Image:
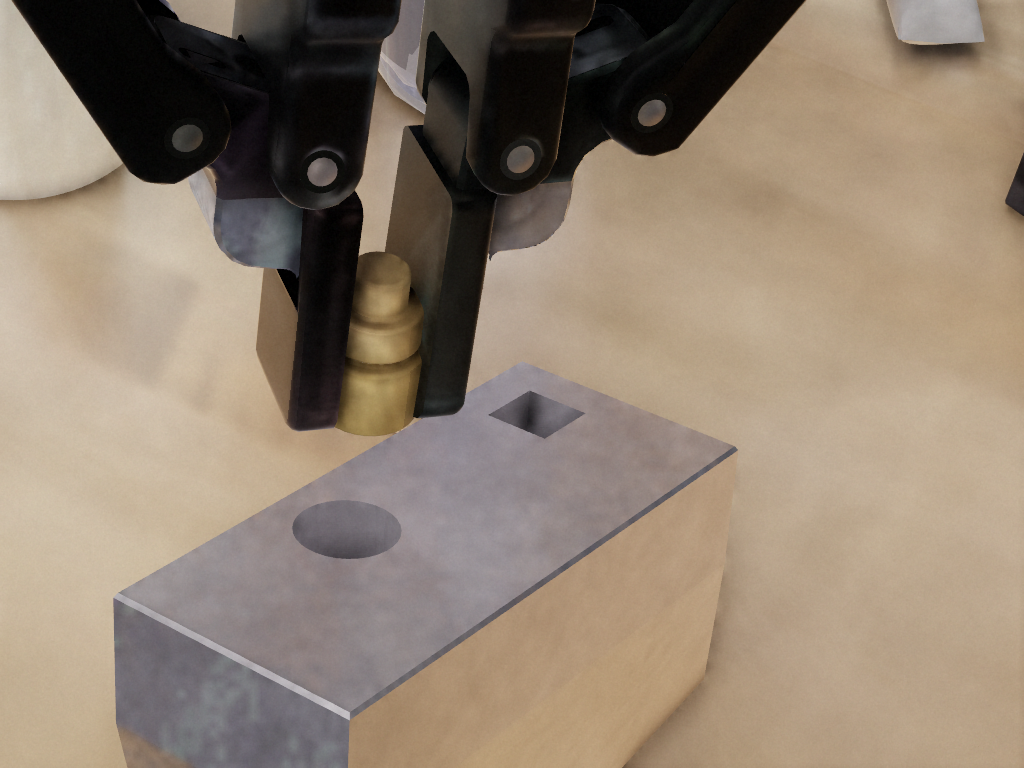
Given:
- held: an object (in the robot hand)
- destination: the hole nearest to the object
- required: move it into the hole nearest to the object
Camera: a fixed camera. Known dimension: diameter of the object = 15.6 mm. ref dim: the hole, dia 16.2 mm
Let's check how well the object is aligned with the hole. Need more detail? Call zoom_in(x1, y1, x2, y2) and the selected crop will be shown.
zoom_in(110, 90, 600, 580)
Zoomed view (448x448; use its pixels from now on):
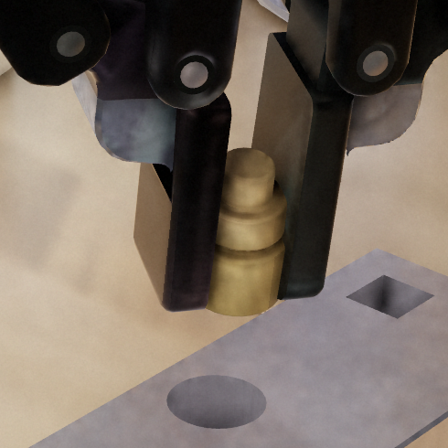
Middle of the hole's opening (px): (216, 401)
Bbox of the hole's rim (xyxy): [166, 375, 266, 428]
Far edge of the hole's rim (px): (217, 375)
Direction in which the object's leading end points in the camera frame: [-0.14, 0.76, 0.63]
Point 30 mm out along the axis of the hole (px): (222, 235)
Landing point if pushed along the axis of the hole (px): (229, 396)
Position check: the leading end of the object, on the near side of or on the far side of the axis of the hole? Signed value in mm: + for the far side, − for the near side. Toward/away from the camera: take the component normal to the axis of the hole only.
1.5
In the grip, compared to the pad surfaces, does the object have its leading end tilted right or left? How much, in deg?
Right, 2.1°
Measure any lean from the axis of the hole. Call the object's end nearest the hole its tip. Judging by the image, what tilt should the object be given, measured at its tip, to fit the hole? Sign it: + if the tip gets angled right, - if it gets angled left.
4.1°
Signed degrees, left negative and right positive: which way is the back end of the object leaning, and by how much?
+4.1°
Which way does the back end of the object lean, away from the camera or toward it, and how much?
Toward the camera, 11.4 degrees.
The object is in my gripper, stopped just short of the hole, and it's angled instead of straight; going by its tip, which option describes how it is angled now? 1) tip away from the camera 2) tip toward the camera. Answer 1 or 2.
1
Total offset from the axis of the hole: 2.5 mm
